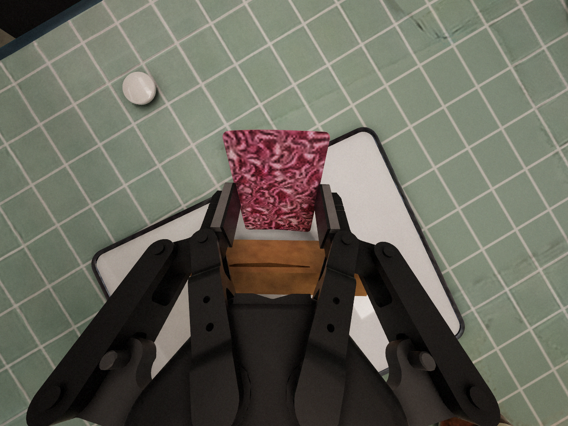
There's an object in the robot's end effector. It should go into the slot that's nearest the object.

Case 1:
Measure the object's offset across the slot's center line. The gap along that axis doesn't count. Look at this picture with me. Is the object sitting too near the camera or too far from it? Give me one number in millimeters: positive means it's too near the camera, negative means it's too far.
-34.2 mm
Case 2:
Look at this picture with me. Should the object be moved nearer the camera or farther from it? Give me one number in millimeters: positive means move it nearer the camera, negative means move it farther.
+34.2 mm
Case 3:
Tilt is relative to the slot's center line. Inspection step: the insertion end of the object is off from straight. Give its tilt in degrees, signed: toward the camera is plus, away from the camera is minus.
-18°
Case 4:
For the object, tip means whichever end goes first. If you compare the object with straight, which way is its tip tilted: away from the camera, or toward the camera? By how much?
Away from the camera, 18 degrees
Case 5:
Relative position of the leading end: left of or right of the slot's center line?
Right
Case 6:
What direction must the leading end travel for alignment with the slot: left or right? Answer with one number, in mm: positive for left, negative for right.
7.6
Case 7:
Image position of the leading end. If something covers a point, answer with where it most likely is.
(278, 230)
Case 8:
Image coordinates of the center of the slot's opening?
(269, 264)
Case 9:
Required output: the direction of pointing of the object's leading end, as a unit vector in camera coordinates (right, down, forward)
[-0.02, 0.67, 0.74]
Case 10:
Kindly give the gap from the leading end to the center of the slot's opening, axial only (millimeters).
5.9 mm
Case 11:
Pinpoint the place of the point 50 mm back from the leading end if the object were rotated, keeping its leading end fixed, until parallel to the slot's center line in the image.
(277, 174)
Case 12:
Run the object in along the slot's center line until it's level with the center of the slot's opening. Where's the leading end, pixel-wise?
(278, 235)
